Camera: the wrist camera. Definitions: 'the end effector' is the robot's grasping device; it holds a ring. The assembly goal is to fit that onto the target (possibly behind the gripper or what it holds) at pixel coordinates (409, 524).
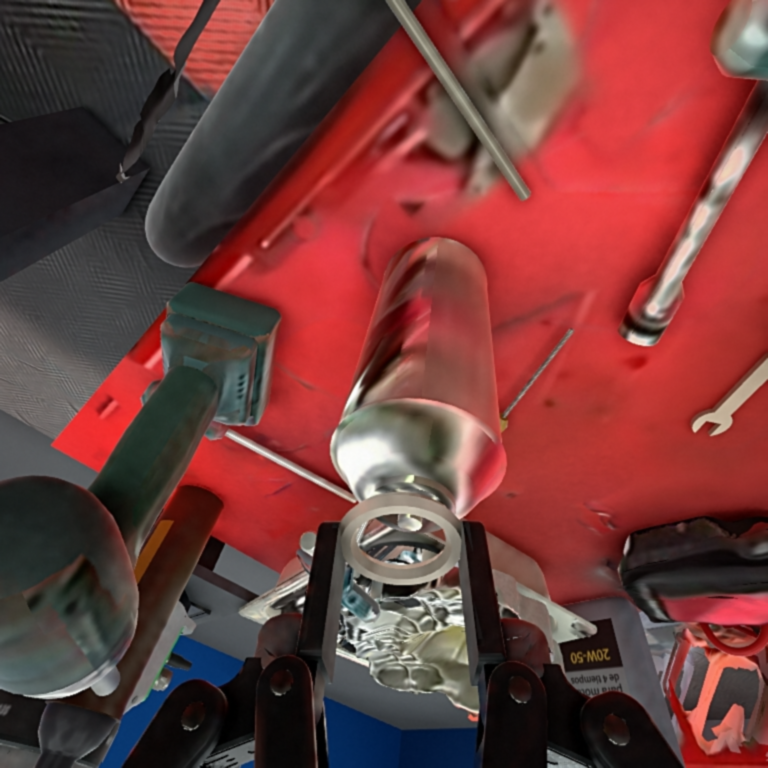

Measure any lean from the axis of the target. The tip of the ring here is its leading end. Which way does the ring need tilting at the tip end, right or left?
Right
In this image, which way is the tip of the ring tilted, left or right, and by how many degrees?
Left, 5 degrees
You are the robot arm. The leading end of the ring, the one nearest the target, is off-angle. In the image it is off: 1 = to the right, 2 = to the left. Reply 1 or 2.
2
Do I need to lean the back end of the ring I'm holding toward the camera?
No.
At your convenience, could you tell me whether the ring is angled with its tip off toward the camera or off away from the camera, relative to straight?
Away
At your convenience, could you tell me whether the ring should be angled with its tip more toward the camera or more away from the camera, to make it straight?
Toward
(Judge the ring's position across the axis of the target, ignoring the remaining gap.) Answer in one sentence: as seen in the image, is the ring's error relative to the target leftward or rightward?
Its error is leftward.
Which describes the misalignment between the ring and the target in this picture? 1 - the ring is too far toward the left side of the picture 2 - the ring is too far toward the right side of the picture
1
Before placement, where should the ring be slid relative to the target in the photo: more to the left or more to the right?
It should be slid more to the right.
